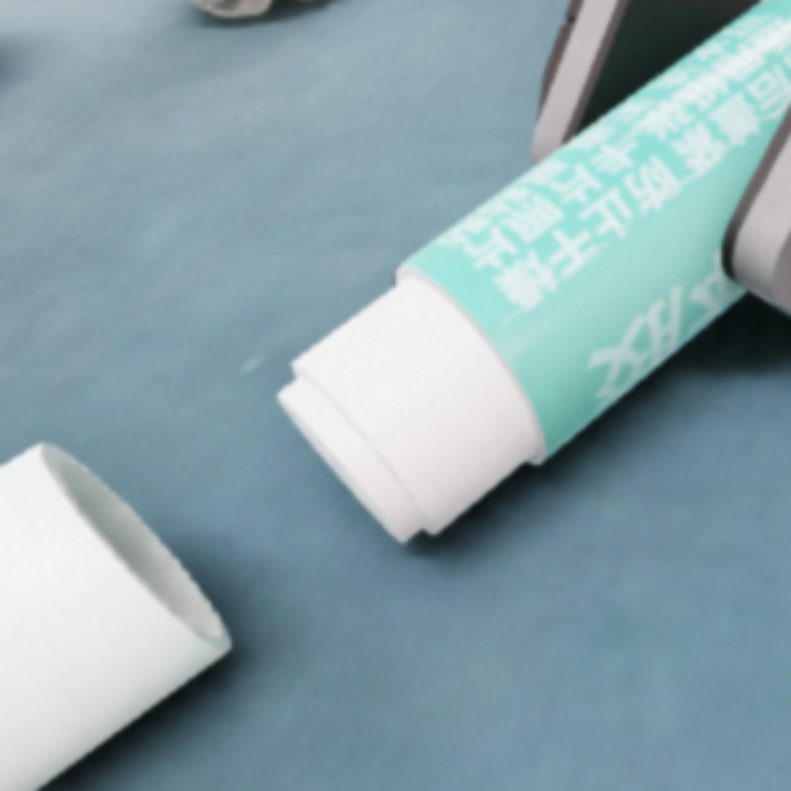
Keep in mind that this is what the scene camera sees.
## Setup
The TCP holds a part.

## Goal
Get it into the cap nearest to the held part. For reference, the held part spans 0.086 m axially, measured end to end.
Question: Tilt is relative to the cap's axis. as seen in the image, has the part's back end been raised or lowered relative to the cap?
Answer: it's been raised.
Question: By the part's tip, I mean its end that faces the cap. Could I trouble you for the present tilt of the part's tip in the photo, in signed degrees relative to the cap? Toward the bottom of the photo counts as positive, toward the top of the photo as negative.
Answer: +4°
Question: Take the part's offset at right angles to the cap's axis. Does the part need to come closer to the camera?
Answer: No.
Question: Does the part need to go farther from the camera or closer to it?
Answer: Farther from the camera, by 4.6 mm.
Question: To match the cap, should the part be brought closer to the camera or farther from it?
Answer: Farther
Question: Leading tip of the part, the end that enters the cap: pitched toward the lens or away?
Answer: Away
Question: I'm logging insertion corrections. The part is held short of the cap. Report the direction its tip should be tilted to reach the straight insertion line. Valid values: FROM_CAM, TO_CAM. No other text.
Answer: TO_CAM
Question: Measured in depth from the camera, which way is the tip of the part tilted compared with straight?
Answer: Away from the camera
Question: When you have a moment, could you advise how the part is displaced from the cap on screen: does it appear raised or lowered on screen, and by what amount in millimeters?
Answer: Lowered, 4.2 mm
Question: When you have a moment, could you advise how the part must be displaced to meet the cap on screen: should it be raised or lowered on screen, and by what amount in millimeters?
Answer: Raised, 4.2 mm
